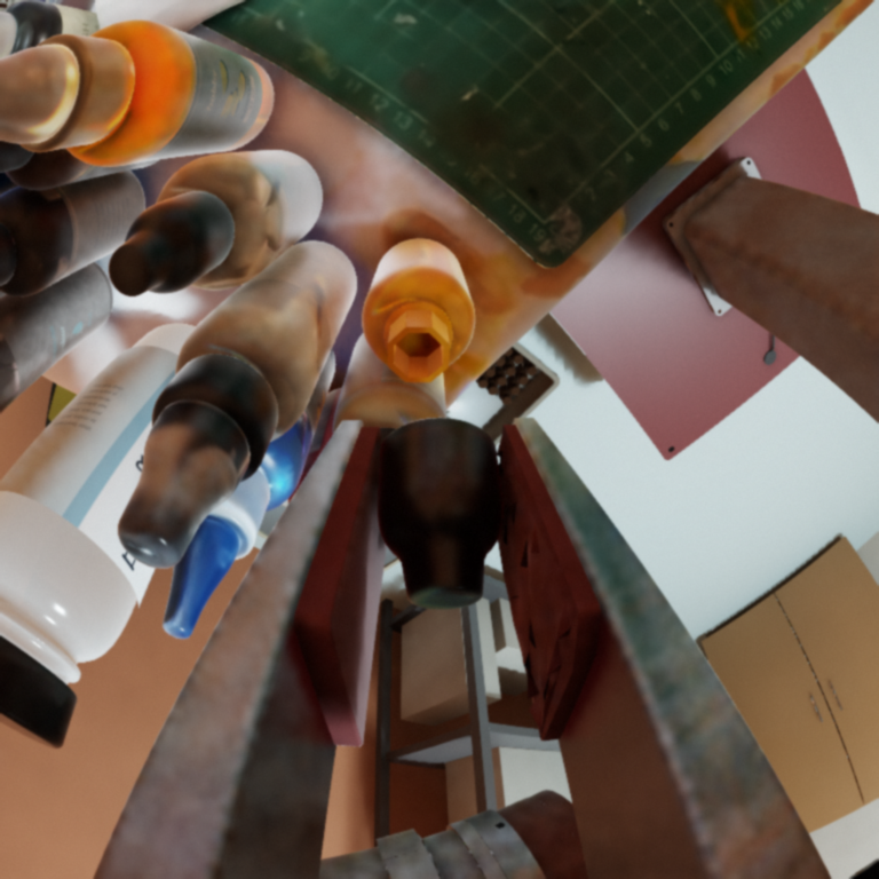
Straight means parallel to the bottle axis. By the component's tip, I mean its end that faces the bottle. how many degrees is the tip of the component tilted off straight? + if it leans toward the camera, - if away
+15°
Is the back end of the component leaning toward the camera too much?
No
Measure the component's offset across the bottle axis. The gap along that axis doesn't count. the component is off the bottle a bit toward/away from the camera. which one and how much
away, 1 mm
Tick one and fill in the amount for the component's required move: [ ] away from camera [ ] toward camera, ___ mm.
Toward camera, 1 mm
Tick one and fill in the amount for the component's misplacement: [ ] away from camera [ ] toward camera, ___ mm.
Away from camera, 1 mm
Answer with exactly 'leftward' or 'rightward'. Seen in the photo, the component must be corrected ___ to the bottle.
leftward
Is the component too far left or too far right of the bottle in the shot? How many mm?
Right, 3 mm
